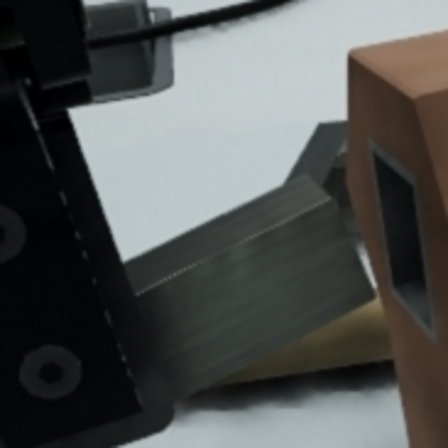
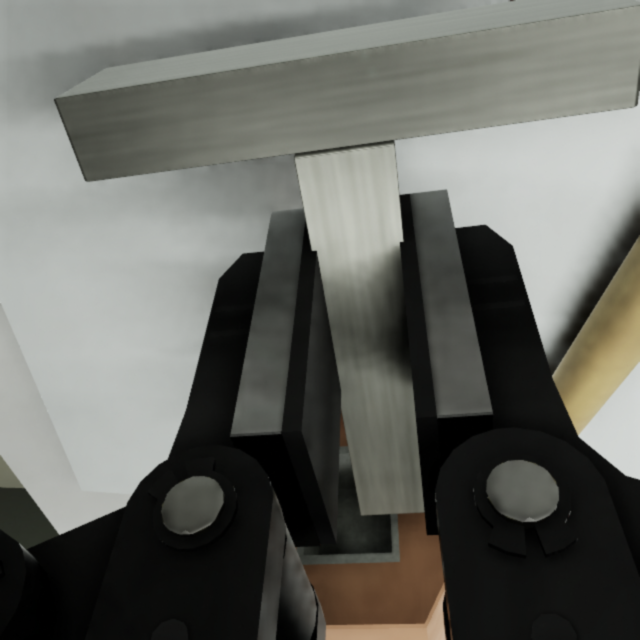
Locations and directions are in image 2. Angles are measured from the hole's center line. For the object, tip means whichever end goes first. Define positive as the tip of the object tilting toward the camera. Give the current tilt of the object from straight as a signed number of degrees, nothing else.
13

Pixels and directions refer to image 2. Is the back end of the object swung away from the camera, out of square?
Yes

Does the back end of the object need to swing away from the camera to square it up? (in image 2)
No

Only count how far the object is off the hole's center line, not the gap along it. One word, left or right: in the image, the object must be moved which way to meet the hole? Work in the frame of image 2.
left

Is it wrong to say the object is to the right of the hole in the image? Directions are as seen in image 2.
No
